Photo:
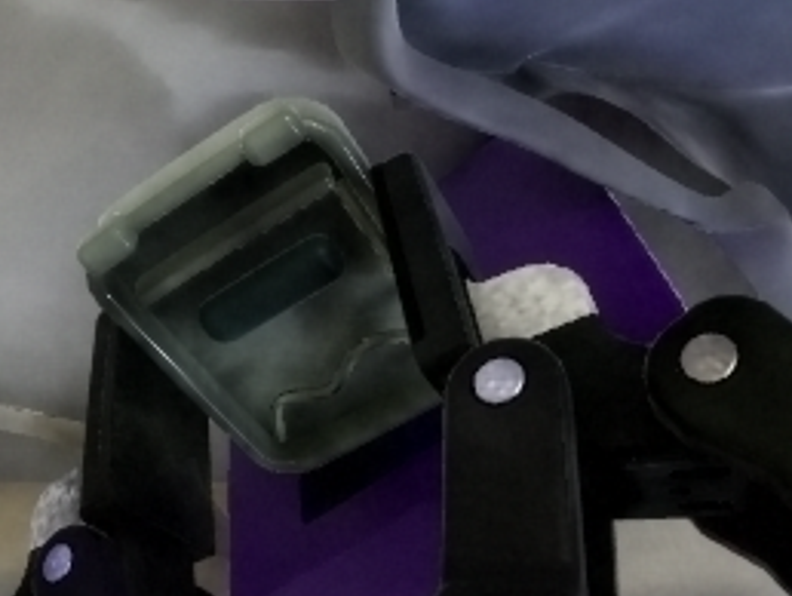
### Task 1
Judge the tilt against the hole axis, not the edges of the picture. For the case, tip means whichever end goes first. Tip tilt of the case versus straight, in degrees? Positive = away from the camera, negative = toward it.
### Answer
+3°
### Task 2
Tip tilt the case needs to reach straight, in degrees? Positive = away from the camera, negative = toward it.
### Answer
-3°
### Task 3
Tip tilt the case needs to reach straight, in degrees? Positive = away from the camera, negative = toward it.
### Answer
-3°
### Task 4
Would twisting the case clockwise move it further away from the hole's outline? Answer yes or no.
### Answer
No
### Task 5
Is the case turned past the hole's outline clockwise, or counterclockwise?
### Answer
counterclockwise
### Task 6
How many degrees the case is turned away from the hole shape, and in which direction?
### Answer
6° counterclockwise
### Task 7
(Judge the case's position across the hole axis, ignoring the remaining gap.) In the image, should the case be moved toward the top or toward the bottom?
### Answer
Bottom
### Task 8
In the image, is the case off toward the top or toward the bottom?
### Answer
Top
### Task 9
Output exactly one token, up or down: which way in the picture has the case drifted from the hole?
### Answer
up
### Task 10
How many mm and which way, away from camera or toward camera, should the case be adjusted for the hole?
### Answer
2 mm toward the camera.
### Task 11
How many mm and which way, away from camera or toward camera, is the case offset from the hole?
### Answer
2 mm away from the camera.
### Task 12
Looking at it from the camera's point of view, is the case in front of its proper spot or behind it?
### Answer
behind
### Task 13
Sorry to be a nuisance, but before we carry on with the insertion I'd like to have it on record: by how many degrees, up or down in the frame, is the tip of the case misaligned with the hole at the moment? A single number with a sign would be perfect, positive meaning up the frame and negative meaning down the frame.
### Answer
-13°
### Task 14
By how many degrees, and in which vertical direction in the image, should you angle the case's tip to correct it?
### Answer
13° up
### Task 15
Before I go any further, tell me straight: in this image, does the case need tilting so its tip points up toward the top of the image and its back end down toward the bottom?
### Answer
Yes
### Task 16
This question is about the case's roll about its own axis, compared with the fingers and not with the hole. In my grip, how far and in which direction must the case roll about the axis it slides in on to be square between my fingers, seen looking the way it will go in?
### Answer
6° clockwise
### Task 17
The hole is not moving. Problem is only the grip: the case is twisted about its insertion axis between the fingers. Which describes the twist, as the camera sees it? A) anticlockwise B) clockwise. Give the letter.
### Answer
A
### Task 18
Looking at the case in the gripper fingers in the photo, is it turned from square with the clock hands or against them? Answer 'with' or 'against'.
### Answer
against
